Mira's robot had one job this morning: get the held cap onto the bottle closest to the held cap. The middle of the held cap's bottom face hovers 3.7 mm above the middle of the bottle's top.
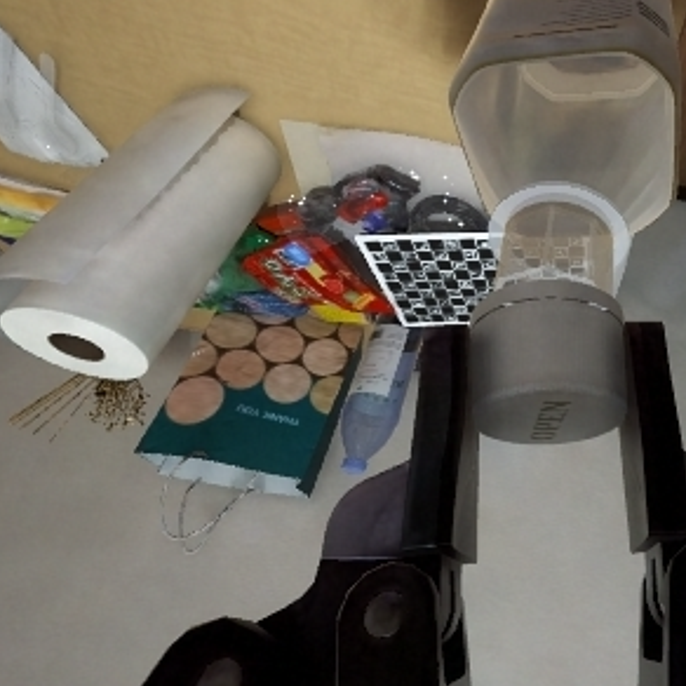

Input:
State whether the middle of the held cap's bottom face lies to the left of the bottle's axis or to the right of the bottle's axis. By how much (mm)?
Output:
0 mm
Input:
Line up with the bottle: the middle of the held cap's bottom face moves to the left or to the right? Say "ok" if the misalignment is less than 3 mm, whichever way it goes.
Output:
ok
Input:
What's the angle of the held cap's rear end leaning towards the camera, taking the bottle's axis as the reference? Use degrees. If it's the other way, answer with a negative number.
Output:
-5
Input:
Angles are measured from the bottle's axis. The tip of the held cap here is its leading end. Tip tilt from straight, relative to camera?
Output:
5° toward the camera.
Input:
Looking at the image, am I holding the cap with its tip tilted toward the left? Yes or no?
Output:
Yes
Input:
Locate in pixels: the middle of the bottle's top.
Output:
[550, 308]
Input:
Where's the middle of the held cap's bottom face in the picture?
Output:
[547, 323]
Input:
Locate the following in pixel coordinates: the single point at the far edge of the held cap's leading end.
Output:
[542, 357]
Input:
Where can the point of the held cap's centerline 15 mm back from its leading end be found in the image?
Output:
[549, 391]
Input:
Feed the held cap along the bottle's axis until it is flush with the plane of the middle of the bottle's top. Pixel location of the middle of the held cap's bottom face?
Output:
[549, 309]
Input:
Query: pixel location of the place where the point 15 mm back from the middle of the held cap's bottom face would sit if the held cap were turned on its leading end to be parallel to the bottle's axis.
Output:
[539, 387]
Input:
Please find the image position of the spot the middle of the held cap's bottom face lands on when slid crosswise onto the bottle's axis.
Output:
[548, 322]
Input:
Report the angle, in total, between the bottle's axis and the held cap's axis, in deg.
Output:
9 degrees
